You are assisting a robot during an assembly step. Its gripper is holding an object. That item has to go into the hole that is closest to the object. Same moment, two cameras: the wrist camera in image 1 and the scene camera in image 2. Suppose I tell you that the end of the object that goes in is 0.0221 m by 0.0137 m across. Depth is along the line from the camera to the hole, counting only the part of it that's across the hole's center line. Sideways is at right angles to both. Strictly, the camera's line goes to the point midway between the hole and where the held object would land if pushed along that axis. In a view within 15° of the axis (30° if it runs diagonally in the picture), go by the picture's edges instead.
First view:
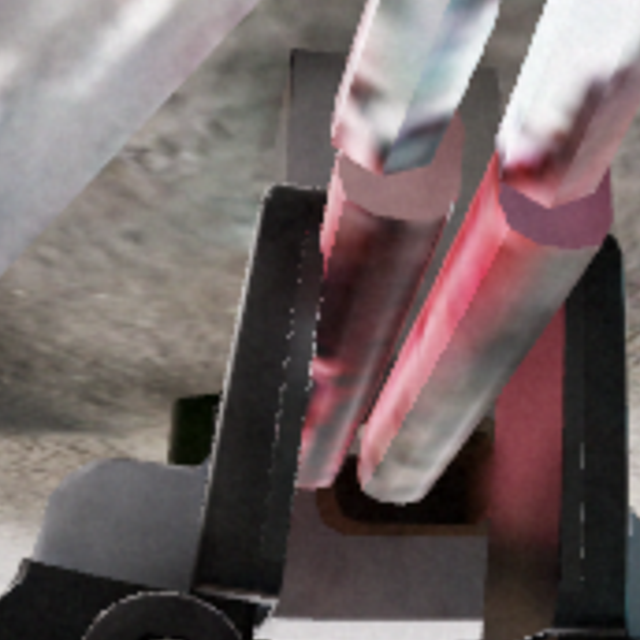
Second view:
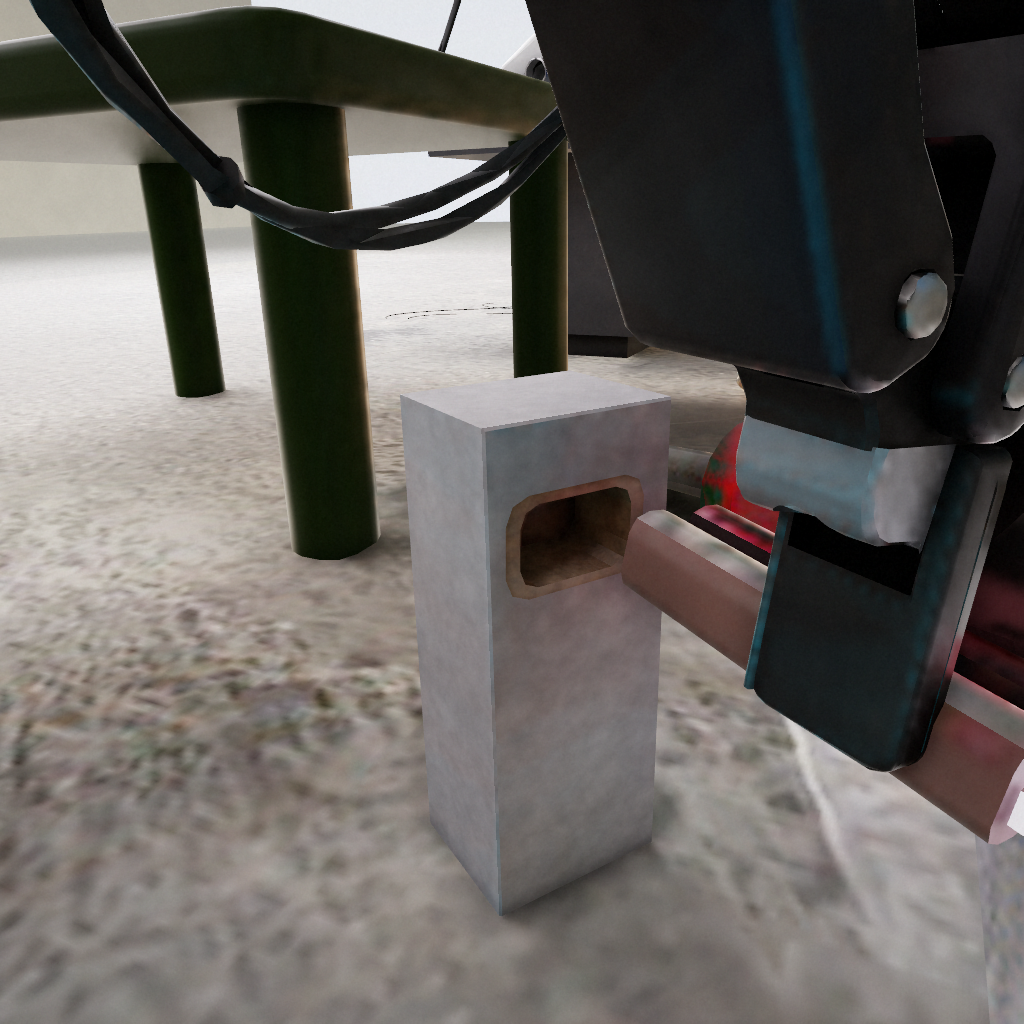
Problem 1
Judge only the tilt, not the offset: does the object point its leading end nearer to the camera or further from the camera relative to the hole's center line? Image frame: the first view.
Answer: nearer
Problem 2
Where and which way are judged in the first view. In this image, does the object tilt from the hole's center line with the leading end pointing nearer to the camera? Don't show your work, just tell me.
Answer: yes
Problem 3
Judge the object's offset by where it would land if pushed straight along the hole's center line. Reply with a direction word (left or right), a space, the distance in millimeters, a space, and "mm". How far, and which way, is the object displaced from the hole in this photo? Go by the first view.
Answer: left 9.4 mm
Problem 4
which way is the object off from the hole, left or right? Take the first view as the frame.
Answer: left
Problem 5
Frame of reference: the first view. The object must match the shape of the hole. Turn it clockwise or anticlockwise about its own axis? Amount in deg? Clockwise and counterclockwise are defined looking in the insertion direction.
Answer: 7 degrees anticlockwise
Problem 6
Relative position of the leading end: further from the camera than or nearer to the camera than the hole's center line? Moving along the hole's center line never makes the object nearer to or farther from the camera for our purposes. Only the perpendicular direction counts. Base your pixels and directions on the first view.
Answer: nearer
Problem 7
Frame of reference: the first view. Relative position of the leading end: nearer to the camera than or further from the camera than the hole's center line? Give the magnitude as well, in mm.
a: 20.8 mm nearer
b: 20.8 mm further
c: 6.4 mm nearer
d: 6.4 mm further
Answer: c
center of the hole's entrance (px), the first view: [418, 474]
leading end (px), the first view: [352, 448]
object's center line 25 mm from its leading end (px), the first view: [390, 369]
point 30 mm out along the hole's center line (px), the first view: [471, 410]
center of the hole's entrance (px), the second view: [577, 536]
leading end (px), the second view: [674, 544]
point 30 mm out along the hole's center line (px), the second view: [696, 600]
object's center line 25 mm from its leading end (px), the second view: [788, 613]
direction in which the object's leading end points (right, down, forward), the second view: [-0.51, -0.37, 0.78]
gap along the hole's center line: 12.4 mm
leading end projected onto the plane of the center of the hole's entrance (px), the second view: [628, 523]
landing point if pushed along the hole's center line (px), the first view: [339, 472]
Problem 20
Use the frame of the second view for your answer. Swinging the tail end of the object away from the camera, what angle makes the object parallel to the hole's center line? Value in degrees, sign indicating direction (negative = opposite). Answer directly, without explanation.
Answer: -2
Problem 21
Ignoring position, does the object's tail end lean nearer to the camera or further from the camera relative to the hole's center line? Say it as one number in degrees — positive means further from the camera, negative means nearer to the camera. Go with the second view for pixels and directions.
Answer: 2
